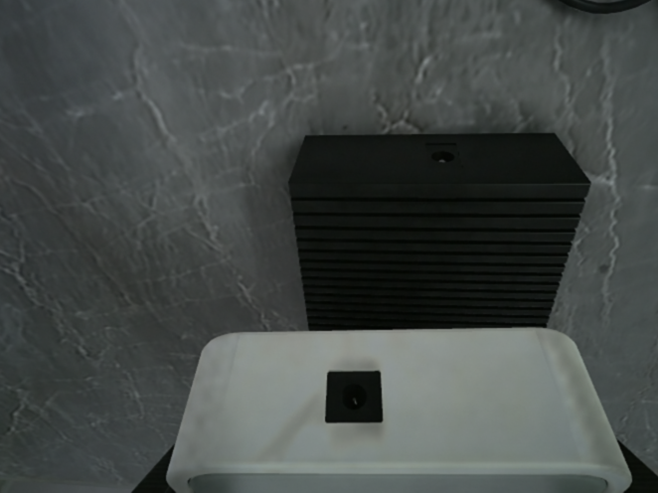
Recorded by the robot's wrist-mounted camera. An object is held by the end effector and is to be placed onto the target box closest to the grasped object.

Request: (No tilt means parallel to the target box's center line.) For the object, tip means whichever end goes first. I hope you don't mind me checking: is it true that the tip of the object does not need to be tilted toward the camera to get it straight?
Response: Yes
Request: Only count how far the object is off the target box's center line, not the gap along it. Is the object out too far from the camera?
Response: No
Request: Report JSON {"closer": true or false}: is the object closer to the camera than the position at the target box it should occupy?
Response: {"closer": true}
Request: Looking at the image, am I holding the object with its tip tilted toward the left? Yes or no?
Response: Yes
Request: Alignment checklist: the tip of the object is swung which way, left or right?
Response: left
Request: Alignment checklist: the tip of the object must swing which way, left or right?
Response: right
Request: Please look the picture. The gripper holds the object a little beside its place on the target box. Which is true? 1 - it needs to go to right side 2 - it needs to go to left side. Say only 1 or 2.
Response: 1
